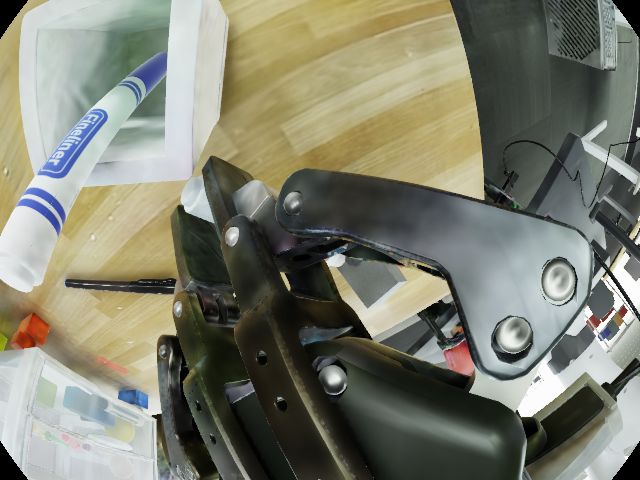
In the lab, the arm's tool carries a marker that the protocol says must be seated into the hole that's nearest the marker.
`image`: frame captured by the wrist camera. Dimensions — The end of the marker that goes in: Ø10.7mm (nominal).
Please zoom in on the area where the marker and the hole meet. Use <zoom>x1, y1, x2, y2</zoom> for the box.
<zoom>310, 210, 410, 310</zoom>
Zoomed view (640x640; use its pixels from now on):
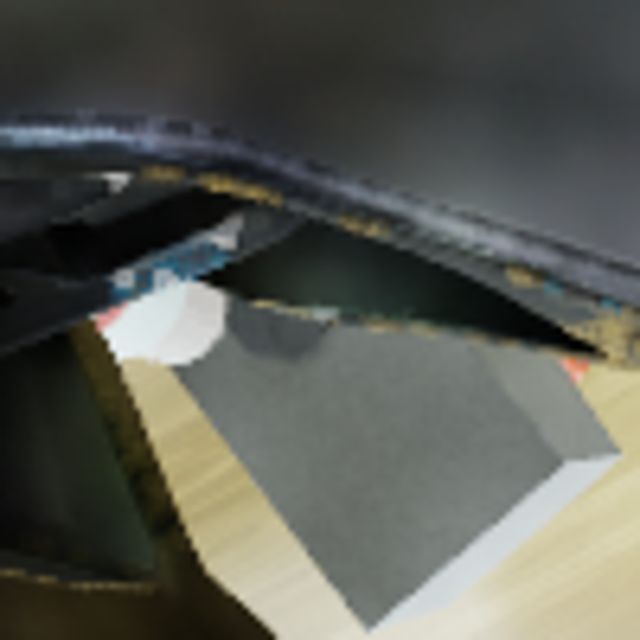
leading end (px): (217,328)
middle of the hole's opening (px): (279,302)
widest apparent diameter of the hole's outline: 121 px
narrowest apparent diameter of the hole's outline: 109 px
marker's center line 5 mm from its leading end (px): (192,317)
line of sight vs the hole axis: 24°
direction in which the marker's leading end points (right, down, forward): [0.57, 0.29, 0.77]
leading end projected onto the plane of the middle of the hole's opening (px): (273,334)
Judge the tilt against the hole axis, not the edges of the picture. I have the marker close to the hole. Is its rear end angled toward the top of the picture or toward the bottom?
Top
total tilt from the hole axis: 11°
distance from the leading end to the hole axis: 3.6 mm
